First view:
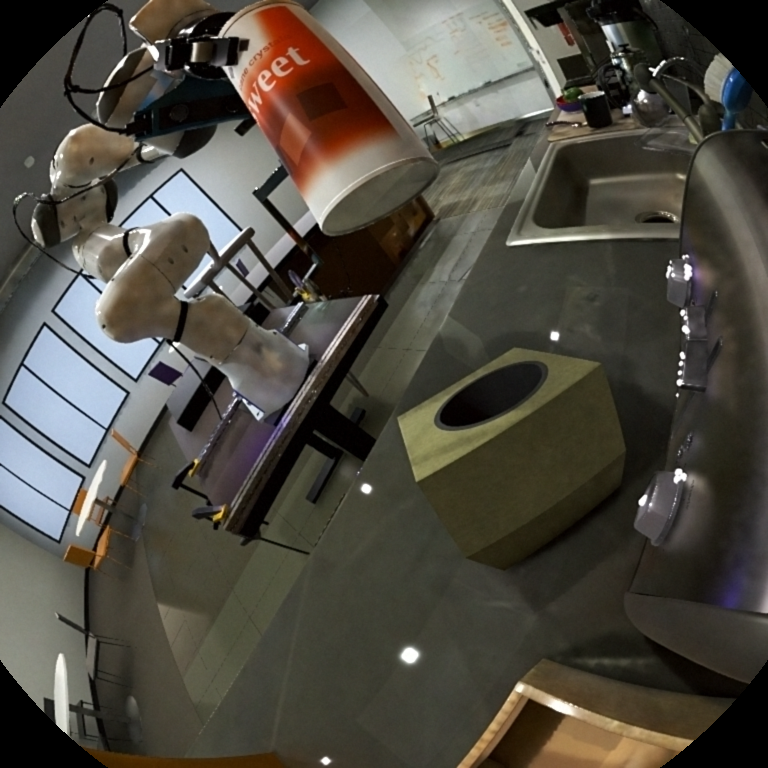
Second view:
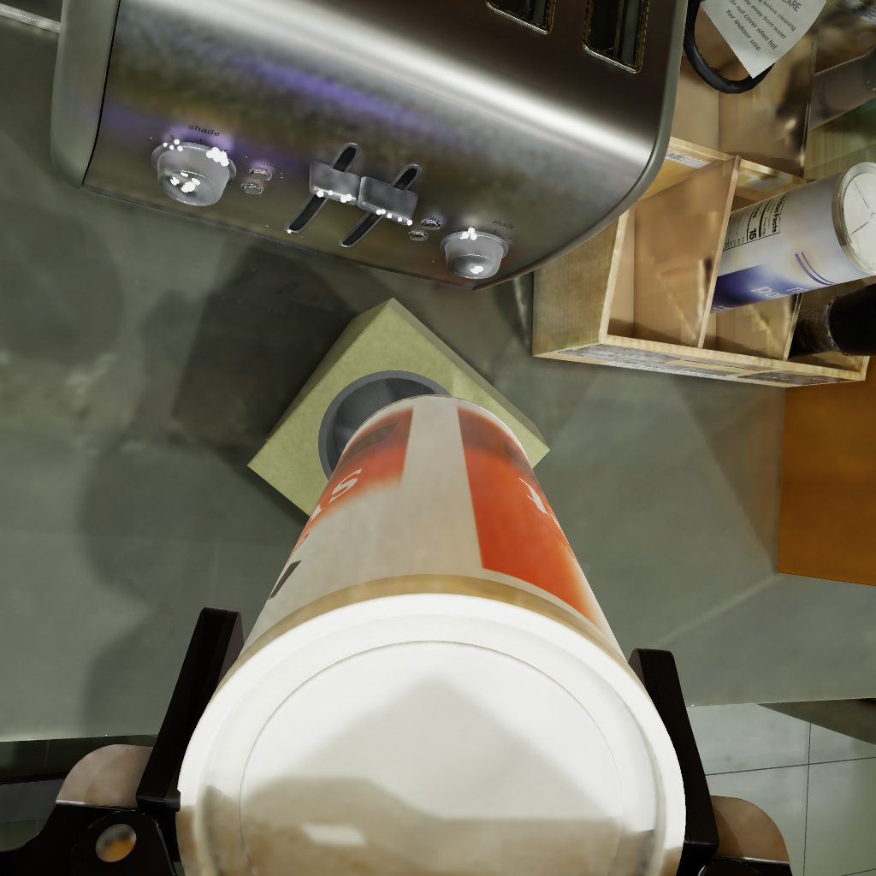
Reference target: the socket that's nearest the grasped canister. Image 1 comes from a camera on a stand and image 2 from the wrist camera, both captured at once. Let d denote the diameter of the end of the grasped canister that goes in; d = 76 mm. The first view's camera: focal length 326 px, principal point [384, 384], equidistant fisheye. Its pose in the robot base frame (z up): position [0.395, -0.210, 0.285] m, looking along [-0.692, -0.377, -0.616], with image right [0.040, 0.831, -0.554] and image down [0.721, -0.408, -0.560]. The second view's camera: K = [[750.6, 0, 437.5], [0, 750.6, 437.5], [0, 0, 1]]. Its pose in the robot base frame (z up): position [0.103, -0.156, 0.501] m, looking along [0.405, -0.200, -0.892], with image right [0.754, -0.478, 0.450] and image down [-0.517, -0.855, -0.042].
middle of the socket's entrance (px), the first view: [489, 392]
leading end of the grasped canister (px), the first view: [382, 200]
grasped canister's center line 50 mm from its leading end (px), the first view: [340, 138]
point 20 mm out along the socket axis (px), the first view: [477, 367]
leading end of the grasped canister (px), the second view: [433, 492]
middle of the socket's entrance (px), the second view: [394, 446]
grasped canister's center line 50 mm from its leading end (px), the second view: [433, 537]
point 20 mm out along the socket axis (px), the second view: [392, 455]
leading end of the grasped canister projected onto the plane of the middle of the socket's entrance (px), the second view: [434, 416]
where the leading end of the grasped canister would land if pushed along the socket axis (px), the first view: [498, 406]
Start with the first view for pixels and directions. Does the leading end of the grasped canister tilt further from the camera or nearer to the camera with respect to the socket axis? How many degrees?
further, 1°
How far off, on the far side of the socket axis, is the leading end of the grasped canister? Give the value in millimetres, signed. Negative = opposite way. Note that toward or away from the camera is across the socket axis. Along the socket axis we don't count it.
-28.0
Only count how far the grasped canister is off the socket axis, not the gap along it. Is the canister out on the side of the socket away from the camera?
No
